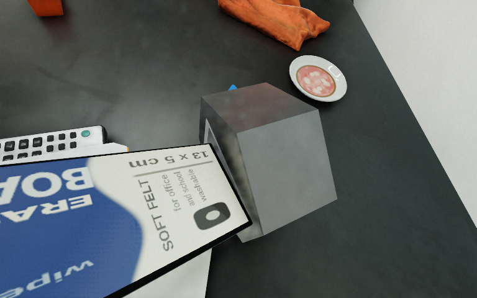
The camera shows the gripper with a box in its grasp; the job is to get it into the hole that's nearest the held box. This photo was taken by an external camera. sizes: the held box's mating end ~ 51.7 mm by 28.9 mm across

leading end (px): (218, 191)
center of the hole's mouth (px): (222, 173)
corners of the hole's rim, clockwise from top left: (208, 126), (244, 207), (234, 217), (206, 149)
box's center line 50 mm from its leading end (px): (130, 220)
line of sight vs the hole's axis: 77°
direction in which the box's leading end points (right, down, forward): [0.68, -0.10, 0.72]
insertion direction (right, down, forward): [0.90, -0.29, 0.34]
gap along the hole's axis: 9 mm
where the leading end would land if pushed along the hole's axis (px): (231, 186)
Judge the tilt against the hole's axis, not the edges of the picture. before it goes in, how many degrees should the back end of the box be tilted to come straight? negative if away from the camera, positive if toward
-28°
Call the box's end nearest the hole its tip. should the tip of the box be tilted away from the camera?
no
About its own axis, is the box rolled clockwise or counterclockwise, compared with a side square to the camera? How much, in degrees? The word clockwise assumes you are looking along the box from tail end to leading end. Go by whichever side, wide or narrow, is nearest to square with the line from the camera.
counterclockwise, 14°
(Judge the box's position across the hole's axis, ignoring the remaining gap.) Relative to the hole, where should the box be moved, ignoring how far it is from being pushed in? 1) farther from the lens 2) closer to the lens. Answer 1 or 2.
1
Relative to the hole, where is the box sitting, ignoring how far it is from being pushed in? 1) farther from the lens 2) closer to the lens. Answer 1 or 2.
2
